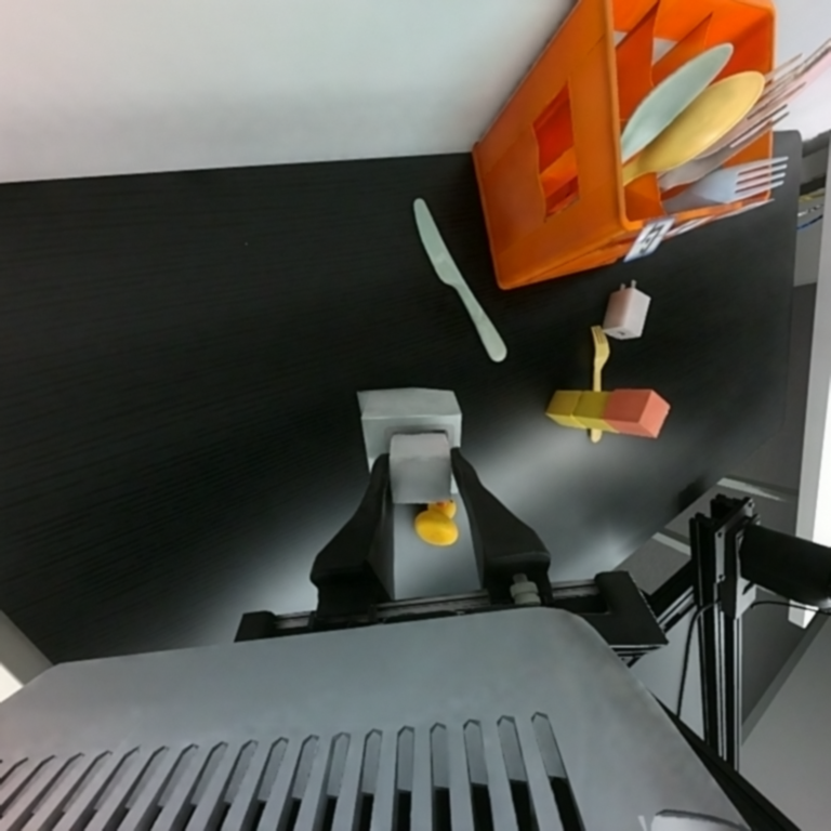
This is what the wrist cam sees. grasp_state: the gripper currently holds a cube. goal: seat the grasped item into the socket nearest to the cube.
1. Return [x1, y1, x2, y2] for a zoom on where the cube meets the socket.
[370, 410, 480, 520]
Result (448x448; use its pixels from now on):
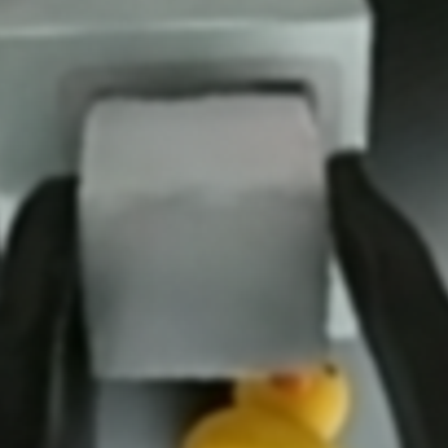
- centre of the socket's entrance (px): [202, 176]
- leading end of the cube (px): [198, 186]
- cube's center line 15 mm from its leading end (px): [199, 238]
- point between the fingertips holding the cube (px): [198, 204]
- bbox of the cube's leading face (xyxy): [86, 88, 306, 277]
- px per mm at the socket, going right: 6.1
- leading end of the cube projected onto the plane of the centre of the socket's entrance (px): [197, 167]
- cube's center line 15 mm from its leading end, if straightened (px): [201, 248]

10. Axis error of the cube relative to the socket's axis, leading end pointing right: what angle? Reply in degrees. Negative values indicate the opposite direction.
0

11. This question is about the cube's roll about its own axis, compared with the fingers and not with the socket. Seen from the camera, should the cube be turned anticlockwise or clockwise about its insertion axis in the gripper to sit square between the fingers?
Anticlockwise

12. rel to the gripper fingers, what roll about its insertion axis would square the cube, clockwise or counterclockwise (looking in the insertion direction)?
counterclockwise

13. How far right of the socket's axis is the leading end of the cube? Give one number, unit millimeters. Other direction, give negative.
-0.8

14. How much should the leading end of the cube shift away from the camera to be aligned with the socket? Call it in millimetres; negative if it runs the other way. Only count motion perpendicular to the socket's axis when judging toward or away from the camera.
1.8

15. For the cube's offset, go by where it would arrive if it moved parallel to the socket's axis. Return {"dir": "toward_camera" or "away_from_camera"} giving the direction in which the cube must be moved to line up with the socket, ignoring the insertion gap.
{"dir": "away_from_camera"}

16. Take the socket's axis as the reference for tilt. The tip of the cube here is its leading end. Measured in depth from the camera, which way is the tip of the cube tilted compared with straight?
Away from the camera

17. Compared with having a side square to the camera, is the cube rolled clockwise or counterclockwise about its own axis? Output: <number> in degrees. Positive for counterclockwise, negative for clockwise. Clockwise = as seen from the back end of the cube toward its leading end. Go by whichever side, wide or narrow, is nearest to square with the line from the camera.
-1
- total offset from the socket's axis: 2.0 mm
